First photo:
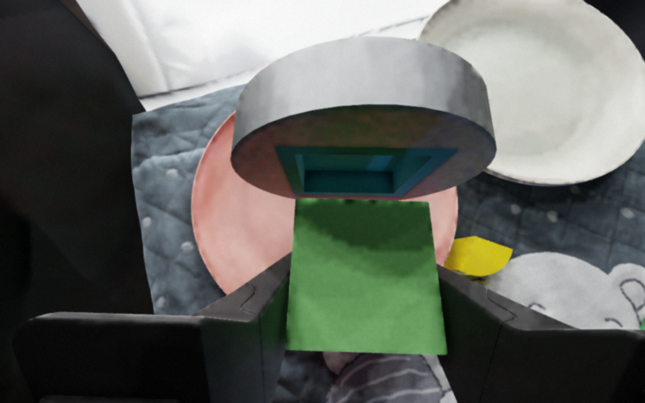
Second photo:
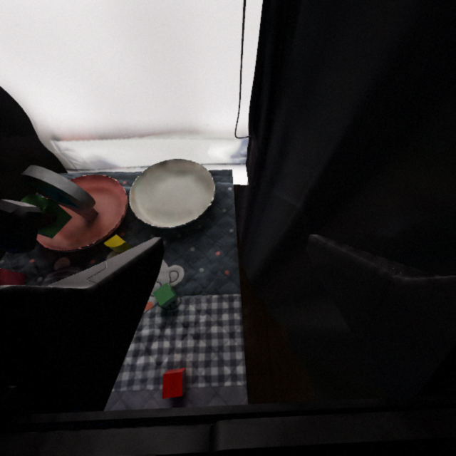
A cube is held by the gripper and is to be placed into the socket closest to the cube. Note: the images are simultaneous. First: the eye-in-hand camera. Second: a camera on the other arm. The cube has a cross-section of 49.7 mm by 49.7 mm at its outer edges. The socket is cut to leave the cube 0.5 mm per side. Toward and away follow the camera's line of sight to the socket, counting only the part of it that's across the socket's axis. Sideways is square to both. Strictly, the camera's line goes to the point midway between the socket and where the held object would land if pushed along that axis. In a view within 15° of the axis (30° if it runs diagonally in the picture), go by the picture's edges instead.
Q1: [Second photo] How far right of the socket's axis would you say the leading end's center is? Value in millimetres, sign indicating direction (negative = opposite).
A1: 3.3
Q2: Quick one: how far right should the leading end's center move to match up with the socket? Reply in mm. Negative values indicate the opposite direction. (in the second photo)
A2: -3.3
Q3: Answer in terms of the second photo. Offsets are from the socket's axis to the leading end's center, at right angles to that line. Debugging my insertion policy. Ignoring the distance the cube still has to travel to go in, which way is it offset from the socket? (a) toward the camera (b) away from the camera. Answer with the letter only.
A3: b
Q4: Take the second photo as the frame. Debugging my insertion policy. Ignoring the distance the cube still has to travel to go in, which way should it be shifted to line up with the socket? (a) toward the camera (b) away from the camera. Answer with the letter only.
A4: a
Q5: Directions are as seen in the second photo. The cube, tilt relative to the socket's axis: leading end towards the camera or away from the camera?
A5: Away
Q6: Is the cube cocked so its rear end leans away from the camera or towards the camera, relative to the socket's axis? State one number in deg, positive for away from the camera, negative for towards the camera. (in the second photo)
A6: -3
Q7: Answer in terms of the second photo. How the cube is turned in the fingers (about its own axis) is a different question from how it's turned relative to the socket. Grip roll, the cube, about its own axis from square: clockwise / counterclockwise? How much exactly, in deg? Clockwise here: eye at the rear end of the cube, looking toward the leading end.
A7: Clockwise, 1°
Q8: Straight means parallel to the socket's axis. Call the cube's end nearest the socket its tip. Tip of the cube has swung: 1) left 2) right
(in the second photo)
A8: 2
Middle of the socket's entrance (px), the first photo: (354, 177)
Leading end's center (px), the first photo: (353, 217)
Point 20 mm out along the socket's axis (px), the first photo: (355, 220)
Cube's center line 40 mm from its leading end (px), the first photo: (355, 311)
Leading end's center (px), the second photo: (52, 205)
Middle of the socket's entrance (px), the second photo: (57, 196)
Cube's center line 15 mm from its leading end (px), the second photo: (45, 211)
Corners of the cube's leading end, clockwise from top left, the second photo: (29, 192), (53, 200), (72, 217), (51, 210)
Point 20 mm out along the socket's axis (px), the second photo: (49, 205)
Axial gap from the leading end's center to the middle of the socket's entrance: 17.9 mm
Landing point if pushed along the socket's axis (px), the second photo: (59, 198)
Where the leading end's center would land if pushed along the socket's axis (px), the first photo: (353, 180)
